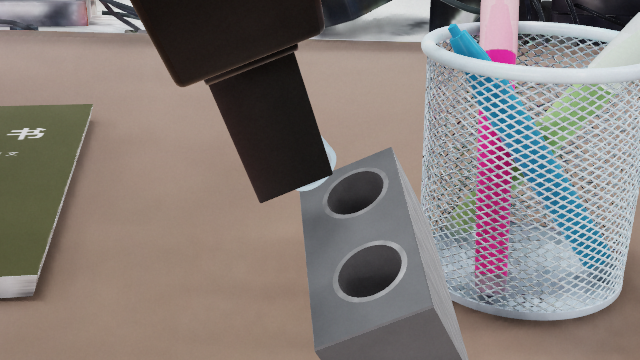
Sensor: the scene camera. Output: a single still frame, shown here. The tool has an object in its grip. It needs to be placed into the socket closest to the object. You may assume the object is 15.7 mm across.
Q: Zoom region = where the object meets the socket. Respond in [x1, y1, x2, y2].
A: [220, 140, 400, 320]
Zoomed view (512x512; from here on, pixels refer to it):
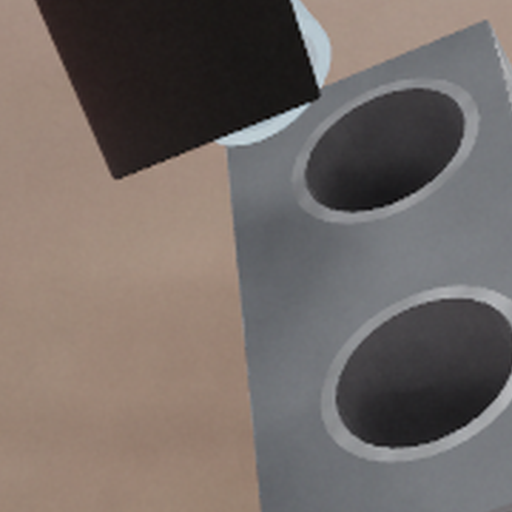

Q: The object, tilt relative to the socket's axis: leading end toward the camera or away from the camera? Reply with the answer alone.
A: away

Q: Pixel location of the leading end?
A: [262, 80]

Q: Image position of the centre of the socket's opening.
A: [384, 148]

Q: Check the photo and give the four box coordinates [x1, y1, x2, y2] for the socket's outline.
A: [304, 88, 465, 211]

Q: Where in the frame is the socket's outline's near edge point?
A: [411, 195]

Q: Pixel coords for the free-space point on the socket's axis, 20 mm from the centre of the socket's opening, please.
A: [302, 1]

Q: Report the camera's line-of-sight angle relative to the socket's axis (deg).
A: 53

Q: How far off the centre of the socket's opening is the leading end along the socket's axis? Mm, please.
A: 13.7 mm

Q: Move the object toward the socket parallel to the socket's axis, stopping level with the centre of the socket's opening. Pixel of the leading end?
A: [319, 178]
